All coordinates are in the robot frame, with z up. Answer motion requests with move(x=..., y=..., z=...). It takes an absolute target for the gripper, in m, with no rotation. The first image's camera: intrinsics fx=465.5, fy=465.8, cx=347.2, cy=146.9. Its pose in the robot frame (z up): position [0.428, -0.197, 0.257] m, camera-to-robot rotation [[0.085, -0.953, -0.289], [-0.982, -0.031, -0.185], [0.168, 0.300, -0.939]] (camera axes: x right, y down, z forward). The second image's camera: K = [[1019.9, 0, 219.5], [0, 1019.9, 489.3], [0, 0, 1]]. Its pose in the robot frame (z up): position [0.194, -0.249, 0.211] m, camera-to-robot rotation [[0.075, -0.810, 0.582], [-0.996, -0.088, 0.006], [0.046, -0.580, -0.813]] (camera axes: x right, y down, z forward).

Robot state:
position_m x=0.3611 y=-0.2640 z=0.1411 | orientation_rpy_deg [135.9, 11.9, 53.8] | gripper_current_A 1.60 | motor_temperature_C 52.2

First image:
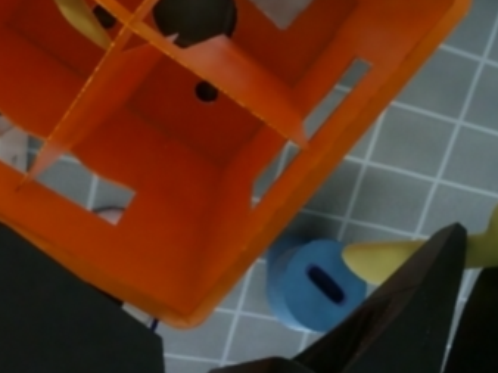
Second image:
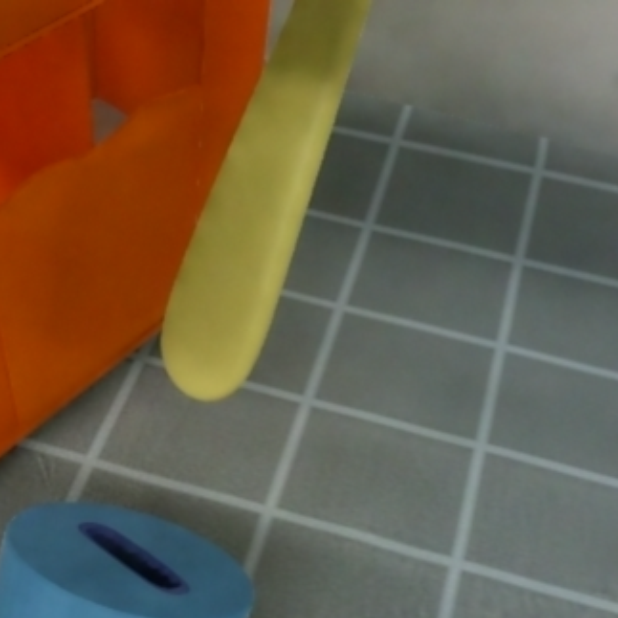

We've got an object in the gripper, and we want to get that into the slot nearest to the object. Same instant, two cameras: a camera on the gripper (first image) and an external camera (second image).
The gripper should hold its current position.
move(x=0.3611, y=-0.2640, z=0.1411)

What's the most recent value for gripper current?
1.60 A
